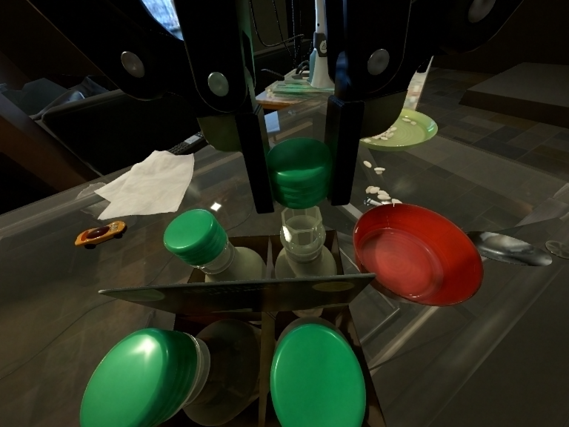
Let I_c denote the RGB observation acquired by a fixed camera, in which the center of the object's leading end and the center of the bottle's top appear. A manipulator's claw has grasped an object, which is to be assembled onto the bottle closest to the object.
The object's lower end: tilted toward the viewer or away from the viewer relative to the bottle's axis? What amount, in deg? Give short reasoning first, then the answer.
Lower end at (300, 188)
10 mm back along its center line: (299, 170)
If it were straight, that would be at (298, 169)
The difference has a component of 0.5 px toward the viewer
At about 1.55 px/mm, that's 0.5 / 1.55 = 0.3 mm
Its rear end leans asin(0.3 / 10) = 2° that way, so its lower end points away from the viewer
Answer: Away, 2°

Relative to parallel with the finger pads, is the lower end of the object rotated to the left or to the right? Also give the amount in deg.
0°

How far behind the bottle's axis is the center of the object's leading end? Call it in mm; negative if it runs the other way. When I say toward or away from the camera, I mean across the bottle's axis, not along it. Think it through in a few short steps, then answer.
Lower end at (300, 188), bottle at (301, 216)
Gap along the axis ≈ 12.9 mm
Pushed straight on, it lands at (301, 206)
Its miss has a component of 9.3 px away from the viewer
Scale that way ≈ 1.56 px/mm
Offset = 9.3 / 1.56 = 6.0 mm
Answer: +6.0
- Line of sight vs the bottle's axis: 38°
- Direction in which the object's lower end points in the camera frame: [0.11, 0.59, 0.80]
